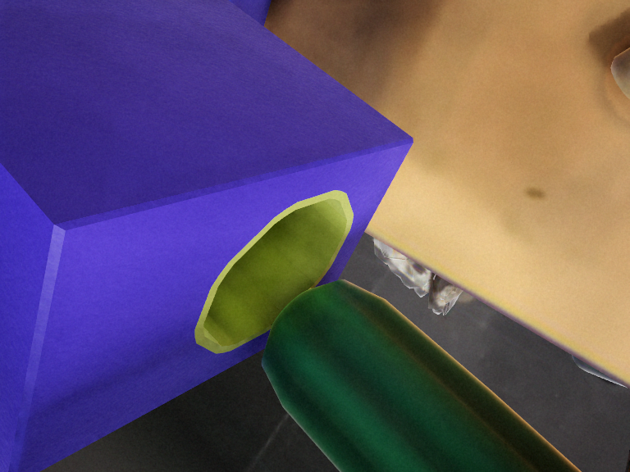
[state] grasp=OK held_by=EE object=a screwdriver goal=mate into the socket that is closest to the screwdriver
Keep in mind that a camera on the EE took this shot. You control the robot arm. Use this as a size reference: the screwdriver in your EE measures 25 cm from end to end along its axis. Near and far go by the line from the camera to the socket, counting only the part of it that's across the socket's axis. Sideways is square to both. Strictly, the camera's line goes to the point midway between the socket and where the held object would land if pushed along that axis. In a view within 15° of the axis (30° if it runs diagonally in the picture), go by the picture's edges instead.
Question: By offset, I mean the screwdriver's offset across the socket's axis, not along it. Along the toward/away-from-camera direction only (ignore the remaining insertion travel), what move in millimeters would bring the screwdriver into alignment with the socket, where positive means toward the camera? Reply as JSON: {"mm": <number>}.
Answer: {"mm": 11}
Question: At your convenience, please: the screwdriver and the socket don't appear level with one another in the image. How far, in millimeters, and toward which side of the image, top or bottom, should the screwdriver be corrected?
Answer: Toward the top, 3 mm
